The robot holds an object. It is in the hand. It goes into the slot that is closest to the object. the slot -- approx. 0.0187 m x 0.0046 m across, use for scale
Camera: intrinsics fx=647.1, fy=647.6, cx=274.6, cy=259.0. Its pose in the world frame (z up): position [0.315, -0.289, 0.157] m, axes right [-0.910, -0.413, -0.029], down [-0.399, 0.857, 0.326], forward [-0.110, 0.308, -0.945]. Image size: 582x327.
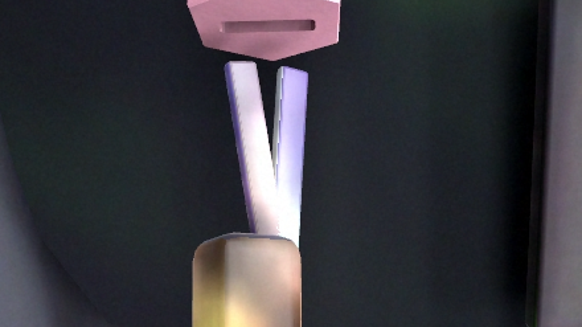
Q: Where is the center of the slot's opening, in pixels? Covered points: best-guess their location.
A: [266, 26]
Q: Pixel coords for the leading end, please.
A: [267, 64]
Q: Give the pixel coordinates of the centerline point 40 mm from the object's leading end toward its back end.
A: [267, 271]
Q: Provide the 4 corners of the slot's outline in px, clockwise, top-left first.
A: [217, 21], [315, 19], [315, 30], [220, 33]
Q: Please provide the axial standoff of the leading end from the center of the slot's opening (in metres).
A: 0.0075 m
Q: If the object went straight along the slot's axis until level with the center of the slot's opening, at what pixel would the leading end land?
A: [267, 27]
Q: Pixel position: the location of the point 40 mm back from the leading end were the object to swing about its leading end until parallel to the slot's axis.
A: [265, 271]
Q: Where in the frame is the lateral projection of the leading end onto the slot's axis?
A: [266, 63]
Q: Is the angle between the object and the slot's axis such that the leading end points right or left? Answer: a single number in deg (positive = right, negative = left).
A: -0.4
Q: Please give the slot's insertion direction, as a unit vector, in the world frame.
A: [0.38, -0.82, -0.44]
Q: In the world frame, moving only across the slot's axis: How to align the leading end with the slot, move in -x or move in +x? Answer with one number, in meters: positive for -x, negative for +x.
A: -0.0002
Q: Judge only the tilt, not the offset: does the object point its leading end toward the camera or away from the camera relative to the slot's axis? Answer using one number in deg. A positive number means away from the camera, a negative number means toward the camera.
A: -0.7
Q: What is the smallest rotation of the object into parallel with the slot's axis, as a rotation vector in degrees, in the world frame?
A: [1, 0, 0]
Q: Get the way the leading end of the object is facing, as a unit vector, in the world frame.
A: [0.38, -0.82, -0.43]
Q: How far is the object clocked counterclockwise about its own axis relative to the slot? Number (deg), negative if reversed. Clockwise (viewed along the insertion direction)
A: -30.4
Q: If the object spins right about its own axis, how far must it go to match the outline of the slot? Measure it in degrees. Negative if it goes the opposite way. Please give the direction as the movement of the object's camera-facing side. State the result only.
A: -30.4
